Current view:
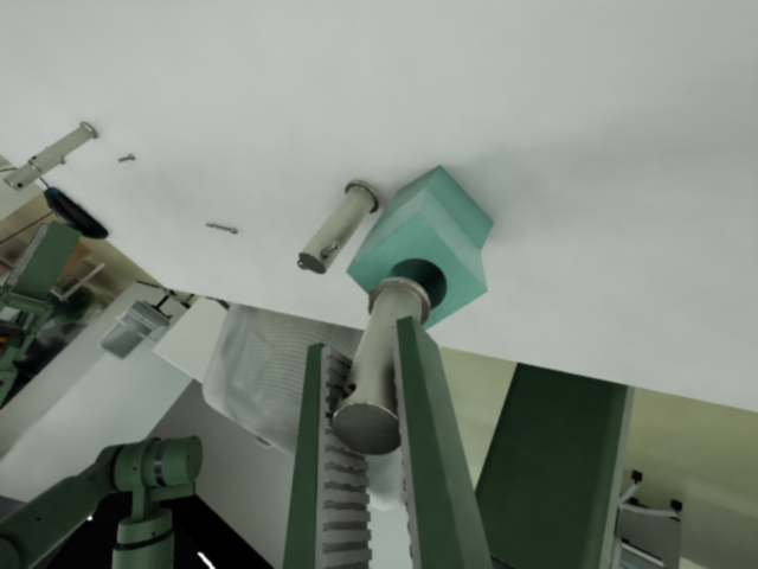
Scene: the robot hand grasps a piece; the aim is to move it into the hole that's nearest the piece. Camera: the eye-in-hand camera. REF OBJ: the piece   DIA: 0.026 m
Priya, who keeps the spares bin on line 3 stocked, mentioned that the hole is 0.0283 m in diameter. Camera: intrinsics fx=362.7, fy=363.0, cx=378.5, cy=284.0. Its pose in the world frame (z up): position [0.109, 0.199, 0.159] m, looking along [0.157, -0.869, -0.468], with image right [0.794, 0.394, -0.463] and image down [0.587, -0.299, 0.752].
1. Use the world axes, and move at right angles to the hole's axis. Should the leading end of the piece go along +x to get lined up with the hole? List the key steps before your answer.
Move right ≈ 5.7 mm, along [0.88, 0.40, -0.26]
Move farther from the camera ≈ 0.1 mm, along [0.48, -0.73, 0.48]
x: 5.7 × 0.88 + 0.1 × 0.48 = 5.1 mm
Answer: Yes
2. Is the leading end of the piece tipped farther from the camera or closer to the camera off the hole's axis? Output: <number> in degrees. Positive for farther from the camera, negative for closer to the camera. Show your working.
If it were straight, the piece would be seen about 32° from end-on
It's seen about 31° from end-on
Its back end leans 32 - 31 = 1° closer to the camera, so its leading end points farther from the camera
Answer: 1
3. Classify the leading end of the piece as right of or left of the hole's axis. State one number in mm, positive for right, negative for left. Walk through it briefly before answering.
Leading end at [399, 304], hole at [416, 286]
Gap along the axis ≈ 18.4 mm
Pushed straight in, it lands at [403, 284]
Its miss has a component of 12.4 px left
Scale that way ≈ 2.17 px/mm
Offset = 12.4 / 2.17 = 5.7 mm
Answer: -5.7
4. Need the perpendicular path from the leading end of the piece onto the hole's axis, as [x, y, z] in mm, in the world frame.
[5.0, 2.2, -1.5]
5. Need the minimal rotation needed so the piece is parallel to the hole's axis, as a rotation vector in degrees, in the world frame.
[0, 0, 0]
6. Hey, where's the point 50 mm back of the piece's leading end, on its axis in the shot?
[378, 388]
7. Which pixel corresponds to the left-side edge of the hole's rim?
[386, 280]
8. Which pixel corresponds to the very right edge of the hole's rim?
[446, 292]
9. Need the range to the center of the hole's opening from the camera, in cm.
16.8 cm
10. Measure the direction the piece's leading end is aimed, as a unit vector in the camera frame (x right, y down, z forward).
[0.17, -0.45, 0.87]
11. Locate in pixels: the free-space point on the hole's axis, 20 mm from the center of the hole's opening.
[412, 309]
